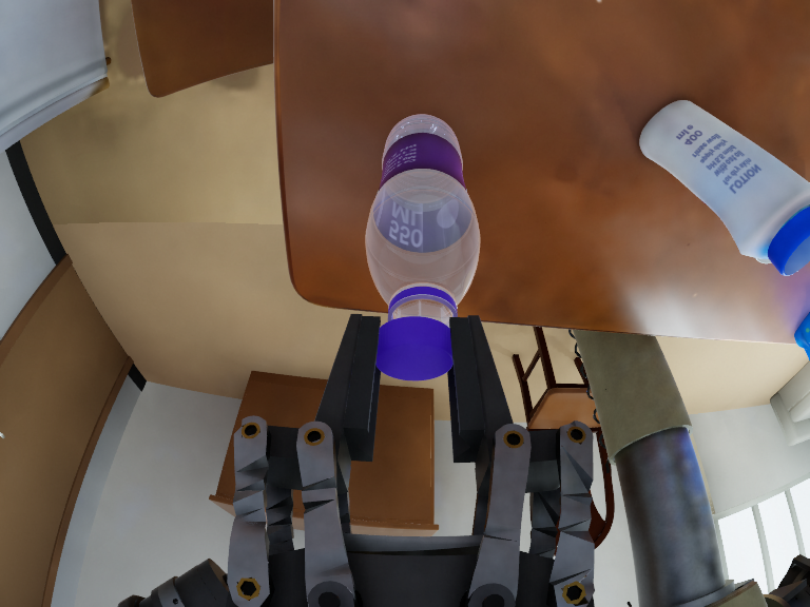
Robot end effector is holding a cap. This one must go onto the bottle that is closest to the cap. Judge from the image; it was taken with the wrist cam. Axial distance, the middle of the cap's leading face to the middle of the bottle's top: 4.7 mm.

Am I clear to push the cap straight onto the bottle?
Not yet. Swing the cap's tail end 6 degrees towards the camera, pivoting on its leading end. Shift the cap 3 mm right and 4 mm away from the camera. Then push it straight on.
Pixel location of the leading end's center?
(414, 339)
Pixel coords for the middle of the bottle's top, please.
(422, 336)
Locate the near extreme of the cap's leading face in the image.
(414, 315)
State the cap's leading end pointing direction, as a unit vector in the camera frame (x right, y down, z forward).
[0.02, -0.78, 0.62]
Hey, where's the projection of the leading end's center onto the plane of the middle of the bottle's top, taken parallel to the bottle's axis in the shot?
(414, 330)
